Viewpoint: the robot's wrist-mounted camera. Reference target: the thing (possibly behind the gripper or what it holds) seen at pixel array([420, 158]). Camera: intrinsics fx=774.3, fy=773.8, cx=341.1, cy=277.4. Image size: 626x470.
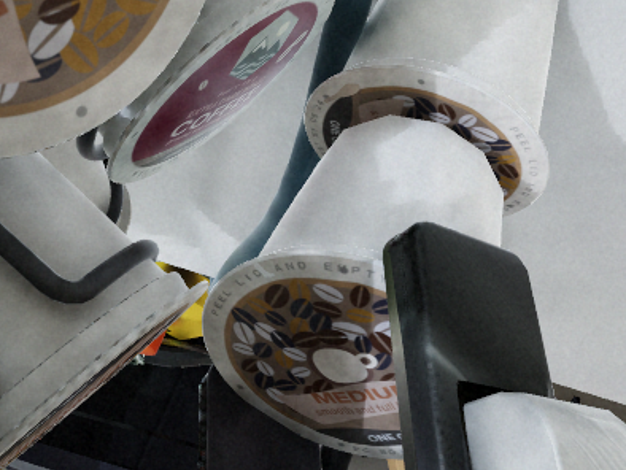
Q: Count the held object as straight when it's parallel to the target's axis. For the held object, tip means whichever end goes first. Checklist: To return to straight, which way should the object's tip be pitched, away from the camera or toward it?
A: The tip should be pitched 19° toward the camera.
